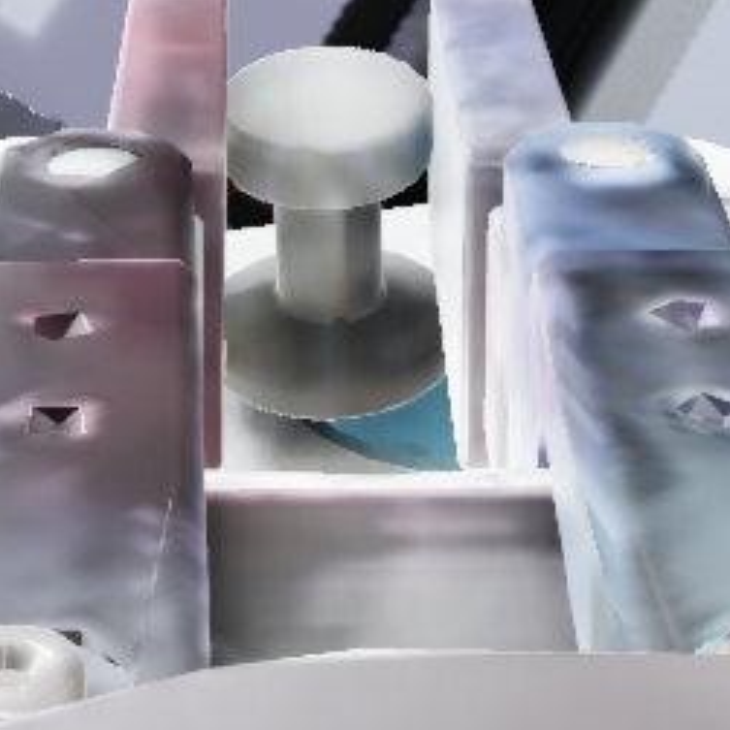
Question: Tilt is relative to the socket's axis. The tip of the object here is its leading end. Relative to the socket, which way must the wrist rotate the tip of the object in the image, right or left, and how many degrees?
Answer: Left, 11 degrees
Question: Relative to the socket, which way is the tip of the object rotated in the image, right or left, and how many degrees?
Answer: Right, 11 degrees
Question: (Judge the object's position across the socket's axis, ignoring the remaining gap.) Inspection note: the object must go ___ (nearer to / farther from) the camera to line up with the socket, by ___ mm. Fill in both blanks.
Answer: Farther from, 5 mm
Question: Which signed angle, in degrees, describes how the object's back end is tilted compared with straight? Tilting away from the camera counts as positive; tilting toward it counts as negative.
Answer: -2°
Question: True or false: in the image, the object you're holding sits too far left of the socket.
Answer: True
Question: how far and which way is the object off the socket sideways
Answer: 6 mm left
